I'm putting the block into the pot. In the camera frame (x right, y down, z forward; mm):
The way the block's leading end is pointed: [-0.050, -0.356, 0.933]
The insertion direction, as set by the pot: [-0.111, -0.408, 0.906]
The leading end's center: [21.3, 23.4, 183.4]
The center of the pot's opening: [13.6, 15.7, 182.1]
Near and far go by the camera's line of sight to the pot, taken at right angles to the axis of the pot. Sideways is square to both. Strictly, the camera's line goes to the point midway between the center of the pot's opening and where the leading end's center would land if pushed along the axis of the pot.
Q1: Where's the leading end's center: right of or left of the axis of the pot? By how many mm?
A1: right, 4.3 mm
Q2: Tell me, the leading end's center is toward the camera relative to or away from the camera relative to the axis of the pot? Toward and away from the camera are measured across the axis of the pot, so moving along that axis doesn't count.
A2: away
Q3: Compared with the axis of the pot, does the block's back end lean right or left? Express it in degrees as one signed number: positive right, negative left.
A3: -2.1
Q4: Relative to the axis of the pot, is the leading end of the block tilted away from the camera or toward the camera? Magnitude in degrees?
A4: away, 4.4°
